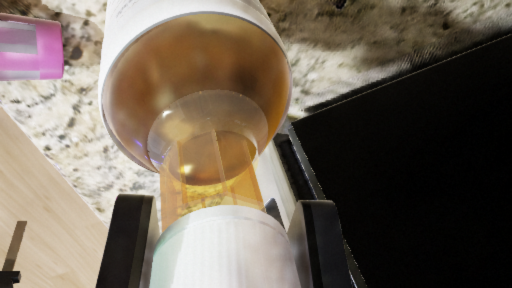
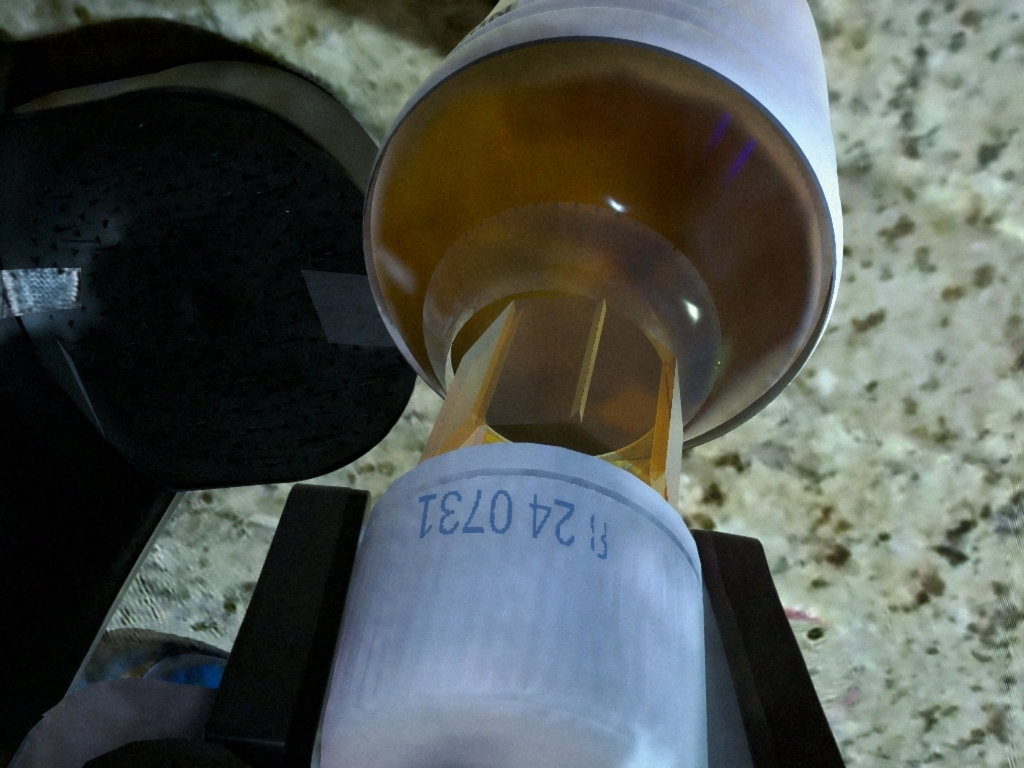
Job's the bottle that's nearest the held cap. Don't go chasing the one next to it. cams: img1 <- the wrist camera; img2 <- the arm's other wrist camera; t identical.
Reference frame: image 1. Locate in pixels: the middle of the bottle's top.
(218, 229)

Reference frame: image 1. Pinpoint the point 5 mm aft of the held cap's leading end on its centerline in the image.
(224, 274)

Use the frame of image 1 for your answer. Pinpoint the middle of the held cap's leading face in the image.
(222, 256)

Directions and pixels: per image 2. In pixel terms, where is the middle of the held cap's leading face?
(529, 569)

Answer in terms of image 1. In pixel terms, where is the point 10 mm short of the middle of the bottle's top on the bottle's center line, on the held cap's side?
(224, 266)

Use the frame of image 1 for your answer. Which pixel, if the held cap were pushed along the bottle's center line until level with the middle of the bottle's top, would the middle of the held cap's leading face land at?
(218, 229)

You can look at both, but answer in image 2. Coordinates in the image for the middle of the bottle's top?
(542, 517)

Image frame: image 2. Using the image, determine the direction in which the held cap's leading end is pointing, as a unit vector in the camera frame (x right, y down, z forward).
[0.11, -0.62, 0.78]

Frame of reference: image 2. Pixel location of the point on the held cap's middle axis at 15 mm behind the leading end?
(511, 711)

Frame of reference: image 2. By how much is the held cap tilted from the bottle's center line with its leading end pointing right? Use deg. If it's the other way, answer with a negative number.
-5.1

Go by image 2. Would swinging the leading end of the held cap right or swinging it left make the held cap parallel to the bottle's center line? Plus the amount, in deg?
right, 5.1 deg

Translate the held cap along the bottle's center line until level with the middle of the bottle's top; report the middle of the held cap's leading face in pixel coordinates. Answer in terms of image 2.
(542, 518)

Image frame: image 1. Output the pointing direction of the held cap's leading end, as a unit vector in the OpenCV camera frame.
[-0.14, -0.56, 0.82]

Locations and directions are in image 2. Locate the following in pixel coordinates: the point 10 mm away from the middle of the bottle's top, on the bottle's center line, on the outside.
(524, 588)

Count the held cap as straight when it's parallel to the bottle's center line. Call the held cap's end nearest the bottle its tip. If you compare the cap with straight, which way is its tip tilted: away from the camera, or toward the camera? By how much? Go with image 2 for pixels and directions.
Toward the camera, 6.2 degrees

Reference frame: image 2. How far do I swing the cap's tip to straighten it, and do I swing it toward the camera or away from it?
6.2°, away from the camera
